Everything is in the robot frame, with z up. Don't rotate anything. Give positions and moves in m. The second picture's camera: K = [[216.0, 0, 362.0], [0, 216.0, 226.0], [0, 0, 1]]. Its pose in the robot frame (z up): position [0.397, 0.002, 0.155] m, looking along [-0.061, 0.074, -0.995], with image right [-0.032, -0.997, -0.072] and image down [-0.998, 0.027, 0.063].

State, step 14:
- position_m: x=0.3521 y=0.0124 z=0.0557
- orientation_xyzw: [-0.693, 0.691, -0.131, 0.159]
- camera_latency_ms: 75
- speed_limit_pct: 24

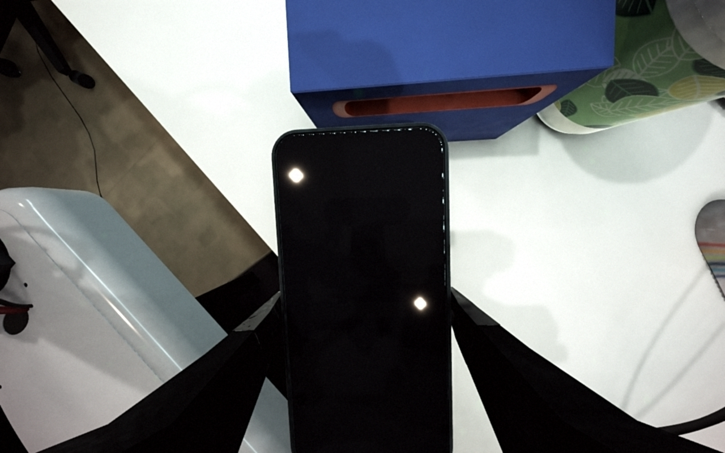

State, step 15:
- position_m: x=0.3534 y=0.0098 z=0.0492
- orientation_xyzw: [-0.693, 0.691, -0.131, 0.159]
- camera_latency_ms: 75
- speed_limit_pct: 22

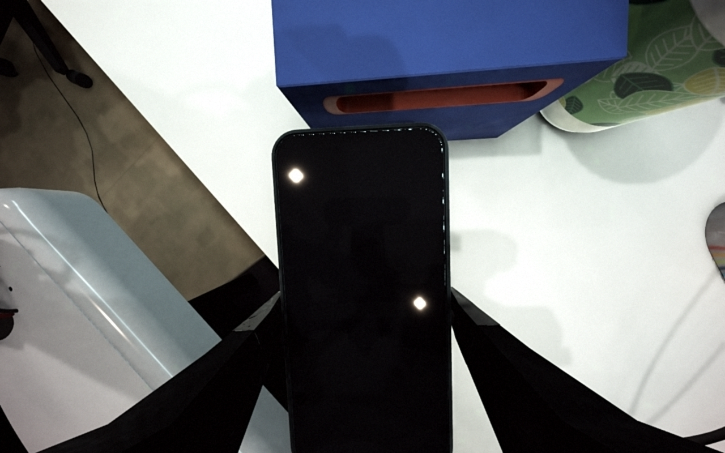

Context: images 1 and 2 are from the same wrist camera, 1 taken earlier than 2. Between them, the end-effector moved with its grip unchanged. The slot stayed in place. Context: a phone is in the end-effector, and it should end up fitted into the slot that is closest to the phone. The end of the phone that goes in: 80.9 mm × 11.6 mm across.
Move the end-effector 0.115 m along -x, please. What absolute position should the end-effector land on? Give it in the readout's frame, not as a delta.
x=0.2384 y=0.0098 z=0.0492

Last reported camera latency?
75 ms

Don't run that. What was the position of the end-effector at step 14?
x=0.3521 y=0.0124 z=0.0557

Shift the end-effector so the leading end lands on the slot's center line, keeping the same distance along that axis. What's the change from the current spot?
x=0.0002 y=-0.0334 z=0.0057
